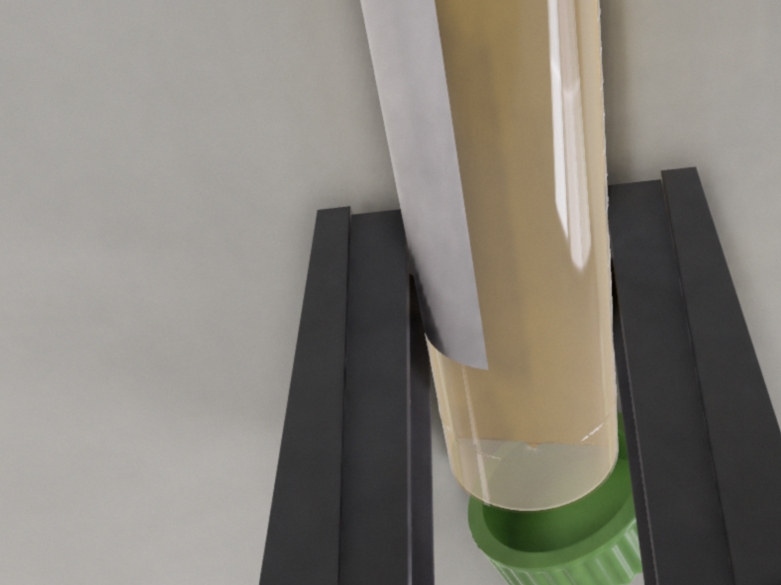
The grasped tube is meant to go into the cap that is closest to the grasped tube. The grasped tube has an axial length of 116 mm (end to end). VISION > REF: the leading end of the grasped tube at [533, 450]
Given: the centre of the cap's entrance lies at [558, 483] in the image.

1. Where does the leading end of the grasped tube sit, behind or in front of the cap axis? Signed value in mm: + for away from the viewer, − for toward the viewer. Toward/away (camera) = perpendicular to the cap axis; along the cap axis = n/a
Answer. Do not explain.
-0.2

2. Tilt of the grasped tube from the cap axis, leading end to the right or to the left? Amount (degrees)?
Left, 18.3°

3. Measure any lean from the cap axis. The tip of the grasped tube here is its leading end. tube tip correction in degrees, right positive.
18.3

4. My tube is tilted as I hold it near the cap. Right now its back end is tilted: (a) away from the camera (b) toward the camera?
b

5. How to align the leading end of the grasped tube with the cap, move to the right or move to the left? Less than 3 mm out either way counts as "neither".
neither
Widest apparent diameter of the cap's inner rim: 168 px
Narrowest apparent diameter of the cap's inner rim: 116 px
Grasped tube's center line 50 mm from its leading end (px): [500, 180]
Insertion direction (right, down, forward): [0.47, 0.69, 0.56]
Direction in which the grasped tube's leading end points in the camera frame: [0.14, 0.76, 0.63]
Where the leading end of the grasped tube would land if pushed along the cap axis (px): [555, 485]
